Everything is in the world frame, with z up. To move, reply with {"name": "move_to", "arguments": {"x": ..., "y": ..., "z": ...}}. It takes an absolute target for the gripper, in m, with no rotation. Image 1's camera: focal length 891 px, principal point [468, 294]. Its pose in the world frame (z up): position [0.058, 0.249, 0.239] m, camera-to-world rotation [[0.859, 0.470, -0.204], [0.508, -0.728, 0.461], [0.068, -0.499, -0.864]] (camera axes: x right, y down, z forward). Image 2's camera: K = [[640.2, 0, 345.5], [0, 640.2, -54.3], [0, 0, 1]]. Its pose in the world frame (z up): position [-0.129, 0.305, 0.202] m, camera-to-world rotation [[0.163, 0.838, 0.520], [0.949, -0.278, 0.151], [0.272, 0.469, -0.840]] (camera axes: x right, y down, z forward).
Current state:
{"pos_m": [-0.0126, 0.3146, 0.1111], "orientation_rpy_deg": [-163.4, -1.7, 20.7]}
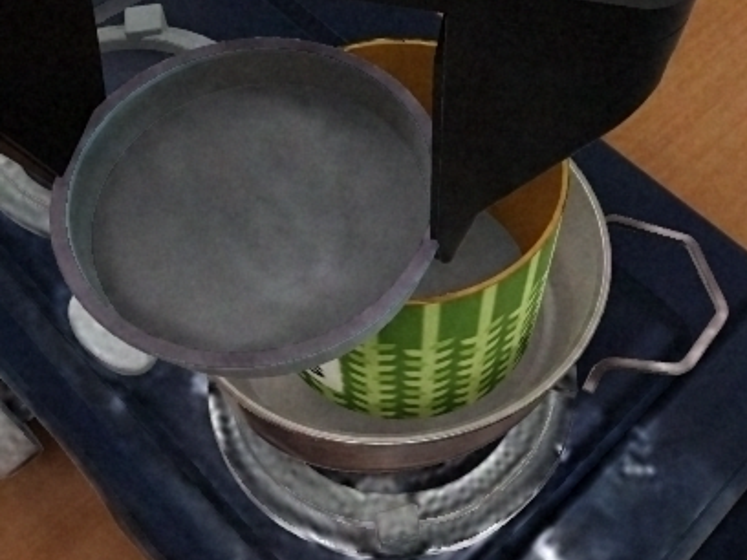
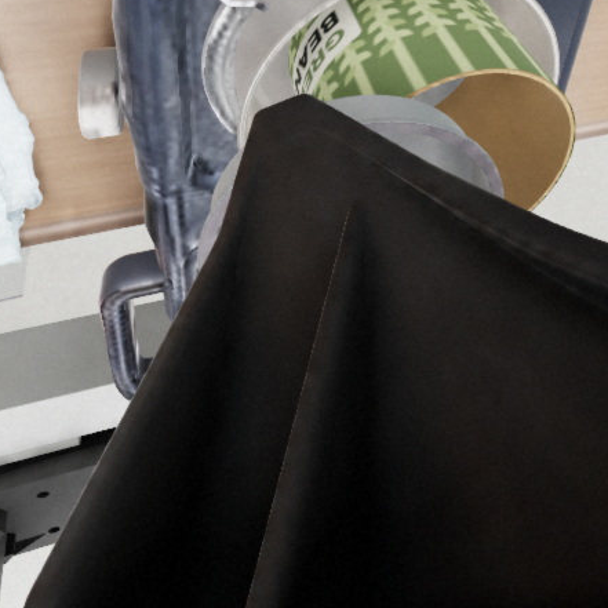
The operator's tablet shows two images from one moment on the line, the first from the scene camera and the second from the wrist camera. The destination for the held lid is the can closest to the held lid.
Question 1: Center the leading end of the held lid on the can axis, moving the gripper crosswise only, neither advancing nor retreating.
{"name": "move_to", "arguments": {"x": -0.0018, "y": 0.3419, "z": 0.1111}}
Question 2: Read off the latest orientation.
[-163.4, -1.7, 20.7]
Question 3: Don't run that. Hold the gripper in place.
{"name": "move_to", "arguments": {"x": -0.0126, "y": 0.3146, "z": 0.1111}}
